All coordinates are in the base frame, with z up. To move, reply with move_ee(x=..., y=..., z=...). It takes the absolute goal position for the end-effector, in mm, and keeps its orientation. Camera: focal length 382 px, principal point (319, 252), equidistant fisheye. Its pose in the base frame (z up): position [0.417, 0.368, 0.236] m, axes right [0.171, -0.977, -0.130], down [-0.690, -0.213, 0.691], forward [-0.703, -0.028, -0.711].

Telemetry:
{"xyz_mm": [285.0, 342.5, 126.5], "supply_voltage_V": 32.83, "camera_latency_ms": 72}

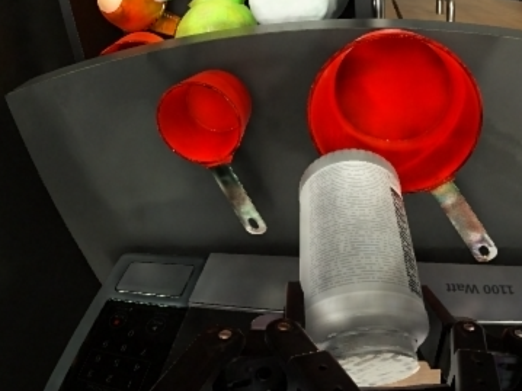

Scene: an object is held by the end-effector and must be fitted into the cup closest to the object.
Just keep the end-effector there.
move_ee(x=285.0, y=342.5, z=126.5)
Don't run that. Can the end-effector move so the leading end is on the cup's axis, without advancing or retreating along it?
move_ee(x=321.0, y=326.5, z=126.5)
